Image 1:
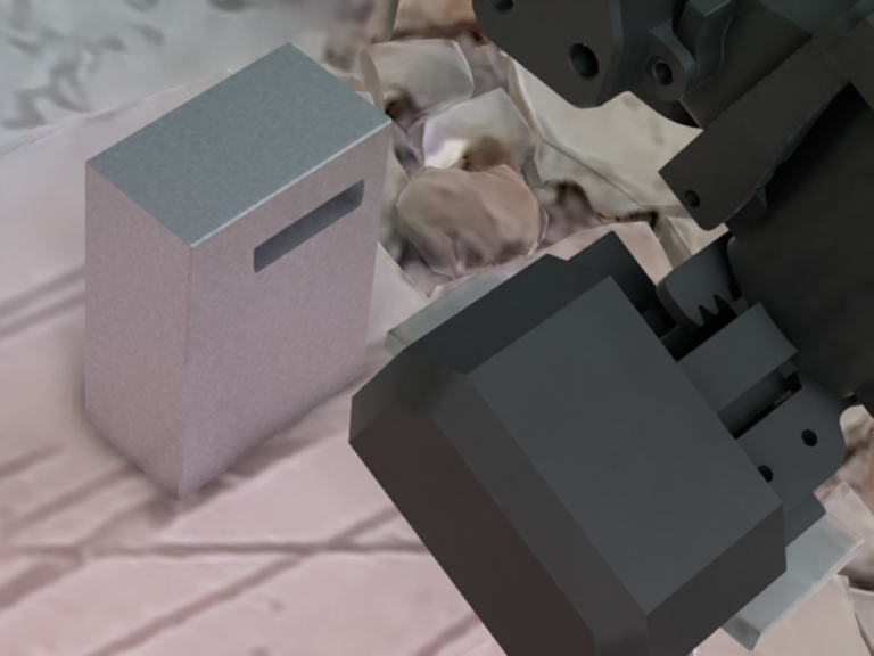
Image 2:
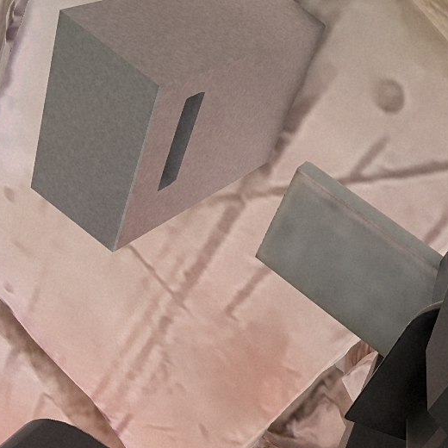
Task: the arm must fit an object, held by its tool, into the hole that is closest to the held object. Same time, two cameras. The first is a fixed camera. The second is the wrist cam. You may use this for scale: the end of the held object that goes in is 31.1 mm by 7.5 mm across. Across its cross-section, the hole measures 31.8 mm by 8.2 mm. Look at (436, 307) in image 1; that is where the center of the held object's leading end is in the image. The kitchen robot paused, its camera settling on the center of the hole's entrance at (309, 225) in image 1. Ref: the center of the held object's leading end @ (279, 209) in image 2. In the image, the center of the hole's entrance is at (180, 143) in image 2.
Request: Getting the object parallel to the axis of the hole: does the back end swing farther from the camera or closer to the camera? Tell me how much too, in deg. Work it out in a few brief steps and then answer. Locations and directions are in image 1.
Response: If it were straight, the object would be seen about 65° from end-on
It's seen about 66° from end-on
Its back end leans 66 - 65 = 1° farther from the camera, so its leading end points closer to the camera
Answer: closer, 1°

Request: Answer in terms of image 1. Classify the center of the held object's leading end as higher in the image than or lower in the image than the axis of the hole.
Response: higher

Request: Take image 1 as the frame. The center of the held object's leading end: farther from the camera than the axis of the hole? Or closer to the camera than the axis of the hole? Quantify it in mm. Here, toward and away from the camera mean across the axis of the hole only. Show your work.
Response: Image 1: leading end at (436, 307), hole at (309, 225)
Image 2: leading end at (279, 209), hole at (180, 143)
Let g be the gap along the axis, d the offset away from image 1's camera, and s the offset downward in image 1
s ≈ -2.9 mm
In image 1 it looks 30.2 mm out along the axis: 0.88 g + 0.47 d = 30.2
In image 2 it looks -2.3 mm across the axis (down is positive): -0.97 d + 0.26 s = -2.3
Solving: g = 33.5 mm, d = 1.6 mm
Answer: farther, 1.6 mm

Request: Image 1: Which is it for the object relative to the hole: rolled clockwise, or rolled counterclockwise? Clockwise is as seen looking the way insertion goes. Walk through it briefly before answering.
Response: Across its leading end, its midline runs from (383, 341) to (486, 273)
Matched to the hole, that would run from (383, 345) to (487, 270)
So it's rolled about 3° clockwise
Answer: clockwise
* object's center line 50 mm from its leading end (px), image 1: (622, 451)
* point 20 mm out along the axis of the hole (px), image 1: (377, 279)
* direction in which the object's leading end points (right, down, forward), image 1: [-0.72, -0.56, 0.40]
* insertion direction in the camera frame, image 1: [-0.71, -0.56, 0.42]
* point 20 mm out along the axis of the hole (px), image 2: (237, 187)
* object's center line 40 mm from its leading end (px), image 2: (402, 299)
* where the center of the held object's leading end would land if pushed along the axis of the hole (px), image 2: (182, 134)
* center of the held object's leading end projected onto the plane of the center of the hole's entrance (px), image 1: (320, 216)
